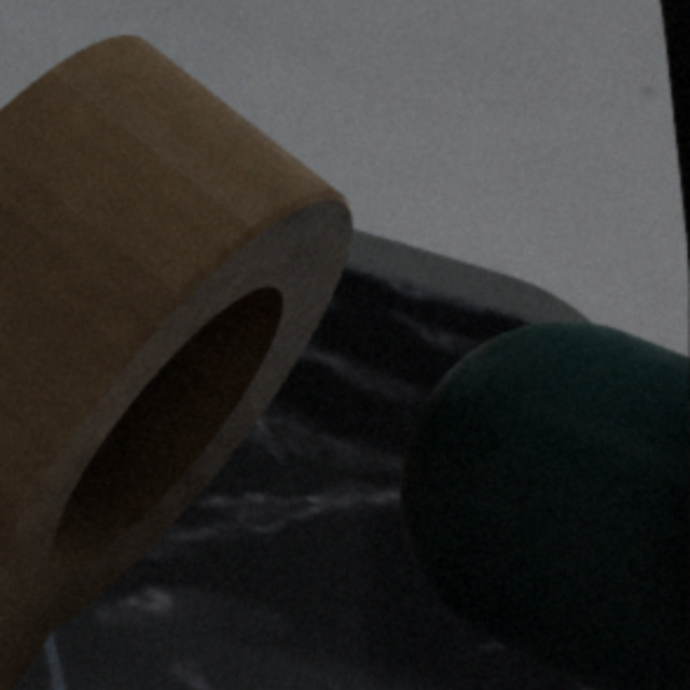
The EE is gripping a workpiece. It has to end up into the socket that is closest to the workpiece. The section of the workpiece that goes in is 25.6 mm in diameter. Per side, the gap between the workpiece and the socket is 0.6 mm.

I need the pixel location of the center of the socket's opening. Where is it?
[168, 427]

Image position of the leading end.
[430, 431]

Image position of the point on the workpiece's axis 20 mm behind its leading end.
[657, 527]

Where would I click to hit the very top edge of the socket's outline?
[278, 289]

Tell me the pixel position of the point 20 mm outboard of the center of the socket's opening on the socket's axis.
[369, 588]

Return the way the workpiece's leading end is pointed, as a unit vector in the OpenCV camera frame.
[-0.81, -0.35, 0.47]

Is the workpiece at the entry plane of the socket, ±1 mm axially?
no

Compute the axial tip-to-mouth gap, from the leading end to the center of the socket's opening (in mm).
15.1 mm

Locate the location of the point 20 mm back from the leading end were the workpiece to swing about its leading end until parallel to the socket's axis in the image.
[634, 592]

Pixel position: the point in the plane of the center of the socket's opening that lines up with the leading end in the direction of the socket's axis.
[279, 311]

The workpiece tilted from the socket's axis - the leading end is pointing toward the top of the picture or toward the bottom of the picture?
down

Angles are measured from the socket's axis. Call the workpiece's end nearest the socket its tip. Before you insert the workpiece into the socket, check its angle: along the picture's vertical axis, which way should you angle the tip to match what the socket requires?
Up

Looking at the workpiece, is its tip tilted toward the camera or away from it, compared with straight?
away

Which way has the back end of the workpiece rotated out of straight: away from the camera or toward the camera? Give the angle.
Toward the camera, 12°

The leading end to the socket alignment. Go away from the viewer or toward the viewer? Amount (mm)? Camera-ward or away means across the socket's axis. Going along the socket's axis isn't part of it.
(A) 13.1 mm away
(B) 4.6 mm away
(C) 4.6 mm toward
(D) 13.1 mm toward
C
